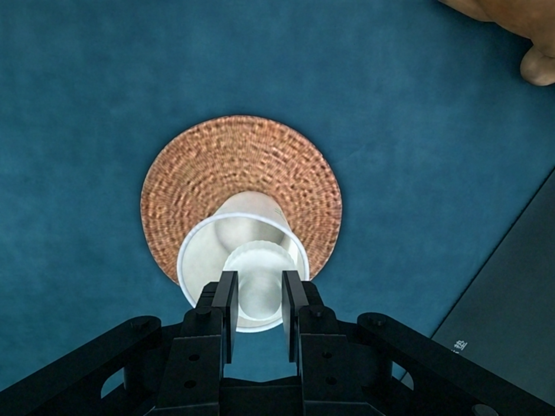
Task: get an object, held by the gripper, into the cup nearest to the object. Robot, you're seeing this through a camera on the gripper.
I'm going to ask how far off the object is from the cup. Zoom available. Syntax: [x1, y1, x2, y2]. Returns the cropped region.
[190, 160, 430, 400]
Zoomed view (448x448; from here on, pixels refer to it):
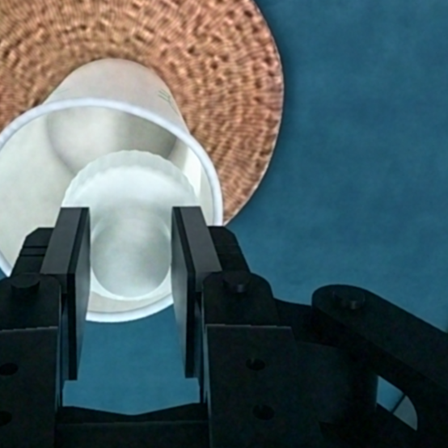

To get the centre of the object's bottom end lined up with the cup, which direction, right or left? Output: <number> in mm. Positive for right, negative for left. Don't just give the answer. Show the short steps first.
Leading end at [130, 216], cup at [98, 216]
Gap along the axis ≈ 8.5 mm
Pushed straight in, it lands at [131, 202]
Its miss has a component of 31.1 px right
Scale that way ≈ 3.42 px/mm
Offset = 31.1 / 3.42 = 9.1 mm
So: -9.1

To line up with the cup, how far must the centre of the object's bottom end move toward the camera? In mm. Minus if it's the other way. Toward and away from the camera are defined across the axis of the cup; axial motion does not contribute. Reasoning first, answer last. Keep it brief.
Leading end at [130, 216], cup at [98, 216]
Gap along the axis ≈ 8.5 mm
Pushed straight in, it lands at [131, 202]
Its miss has a component of 16.3 px toward the camera
Scale that way ≈ 3.08 px/mm
Offset = 16.3 / 3.08 = 5.3 mm
So: -5.3

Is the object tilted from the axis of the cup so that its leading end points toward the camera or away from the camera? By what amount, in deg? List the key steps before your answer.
If it were straight, the object would be seen about 28° from end-on
It's seen about 22° from end-on
Its tail end leans 28 - 22 = 6° toward the camera, so its leading end points away from the camera
So: away, 6°
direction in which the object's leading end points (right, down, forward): [-0.05, -0.18, 0.98]
